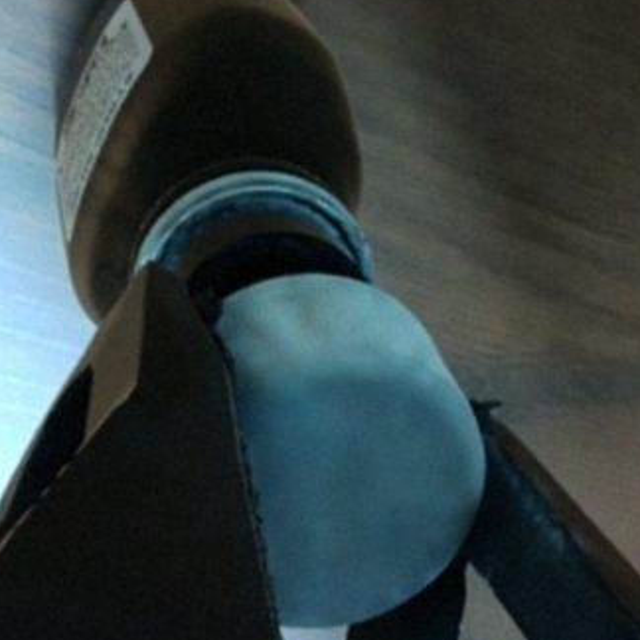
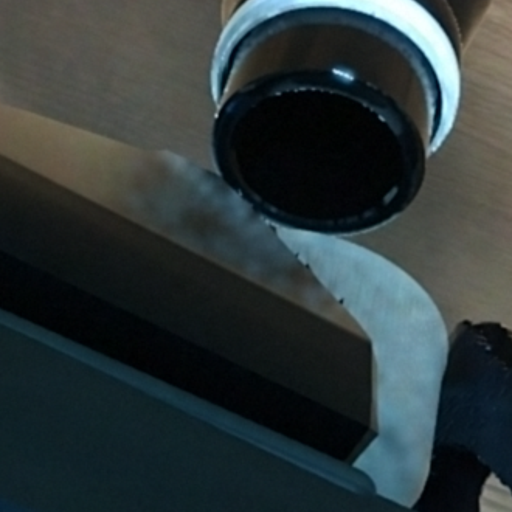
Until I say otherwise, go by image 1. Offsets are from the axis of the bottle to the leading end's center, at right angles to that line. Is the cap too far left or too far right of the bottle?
left
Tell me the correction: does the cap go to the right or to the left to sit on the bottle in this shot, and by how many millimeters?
To the right, 1 millimeter
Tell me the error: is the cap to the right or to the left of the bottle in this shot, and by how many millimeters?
To the left, 1 millimeter
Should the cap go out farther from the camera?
Yes
